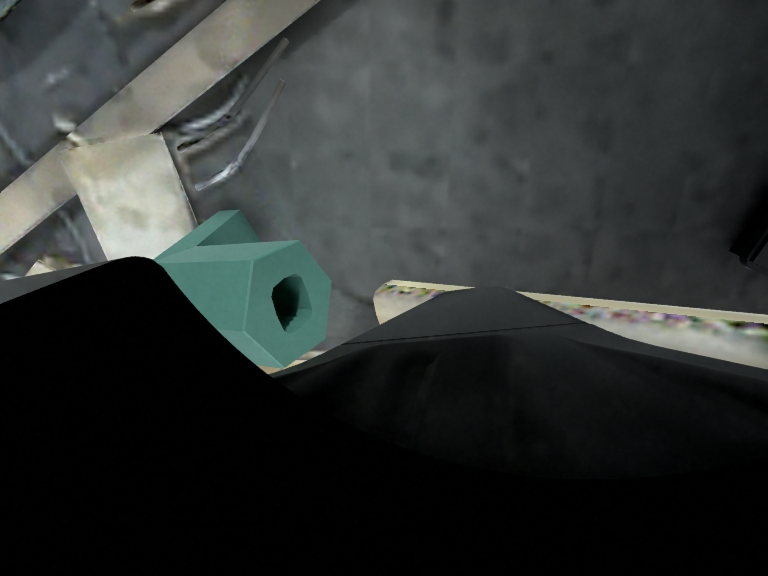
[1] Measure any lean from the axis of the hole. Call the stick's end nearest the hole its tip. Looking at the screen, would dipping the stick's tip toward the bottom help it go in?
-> Yes
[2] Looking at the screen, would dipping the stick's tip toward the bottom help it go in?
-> Yes
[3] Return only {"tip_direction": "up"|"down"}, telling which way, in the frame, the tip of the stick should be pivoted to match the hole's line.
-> {"tip_direction": "down"}
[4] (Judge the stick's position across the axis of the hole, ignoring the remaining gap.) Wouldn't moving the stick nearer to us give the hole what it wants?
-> Yes
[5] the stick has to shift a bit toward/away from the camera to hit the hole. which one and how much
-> toward, 7.8 mm
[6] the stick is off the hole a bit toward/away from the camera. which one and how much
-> away, 7.8 mm
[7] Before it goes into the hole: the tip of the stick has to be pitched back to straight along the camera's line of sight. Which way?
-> Toward the lens
